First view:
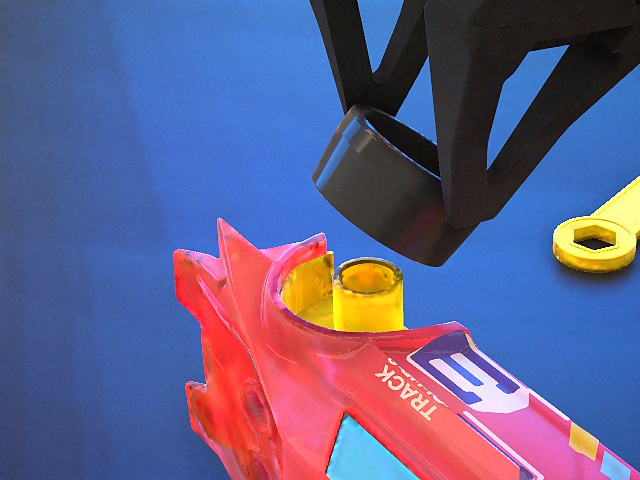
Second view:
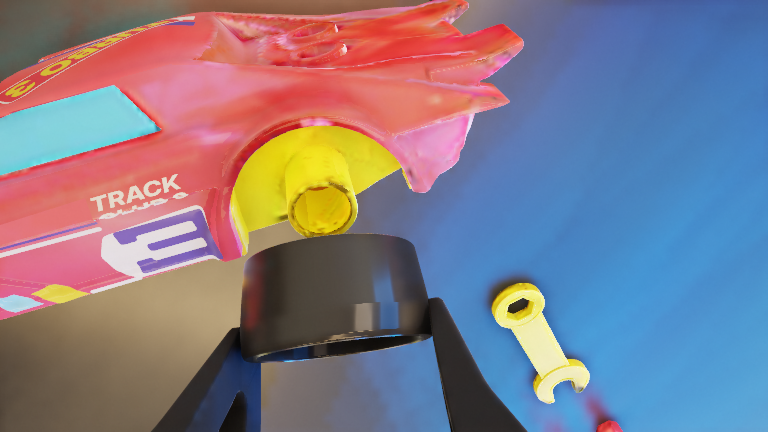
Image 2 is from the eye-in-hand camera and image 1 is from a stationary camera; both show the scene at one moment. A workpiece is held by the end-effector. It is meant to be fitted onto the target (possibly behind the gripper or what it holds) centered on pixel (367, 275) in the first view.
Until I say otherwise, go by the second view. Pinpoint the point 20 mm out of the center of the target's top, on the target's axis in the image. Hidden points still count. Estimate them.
[330, 254]
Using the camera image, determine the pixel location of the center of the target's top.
[323, 212]
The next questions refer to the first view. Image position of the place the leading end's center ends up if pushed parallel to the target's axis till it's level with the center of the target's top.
[378, 272]
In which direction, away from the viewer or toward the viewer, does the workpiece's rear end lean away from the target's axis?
away
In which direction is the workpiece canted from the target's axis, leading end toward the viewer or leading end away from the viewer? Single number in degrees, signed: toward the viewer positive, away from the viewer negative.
15
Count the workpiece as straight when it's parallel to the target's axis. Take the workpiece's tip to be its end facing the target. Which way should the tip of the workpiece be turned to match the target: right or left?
Right
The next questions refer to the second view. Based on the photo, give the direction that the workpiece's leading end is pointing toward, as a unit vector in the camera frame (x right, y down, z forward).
[-0.13, -0.94, 0.32]
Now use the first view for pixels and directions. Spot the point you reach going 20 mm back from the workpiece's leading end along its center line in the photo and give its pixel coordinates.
[418, 160]
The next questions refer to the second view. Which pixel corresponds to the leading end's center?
[331, 259]
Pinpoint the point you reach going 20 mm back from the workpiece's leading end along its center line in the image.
[339, 337]
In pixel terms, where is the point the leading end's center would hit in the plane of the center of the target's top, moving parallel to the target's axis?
[324, 222]
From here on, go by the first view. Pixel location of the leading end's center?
[377, 219]
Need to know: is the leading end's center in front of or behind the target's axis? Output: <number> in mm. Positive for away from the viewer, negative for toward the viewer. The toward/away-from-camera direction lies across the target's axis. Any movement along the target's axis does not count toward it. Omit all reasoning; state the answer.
1.5
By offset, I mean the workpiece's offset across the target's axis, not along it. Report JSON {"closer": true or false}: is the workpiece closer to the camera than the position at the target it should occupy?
{"closer": false}
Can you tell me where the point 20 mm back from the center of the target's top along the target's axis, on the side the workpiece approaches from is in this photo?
[366, 215]
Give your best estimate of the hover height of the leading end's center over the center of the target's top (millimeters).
17.7 mm
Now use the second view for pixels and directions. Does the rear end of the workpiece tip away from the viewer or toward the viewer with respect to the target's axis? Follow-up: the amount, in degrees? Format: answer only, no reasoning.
away, 37°
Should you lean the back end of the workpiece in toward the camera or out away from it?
toward
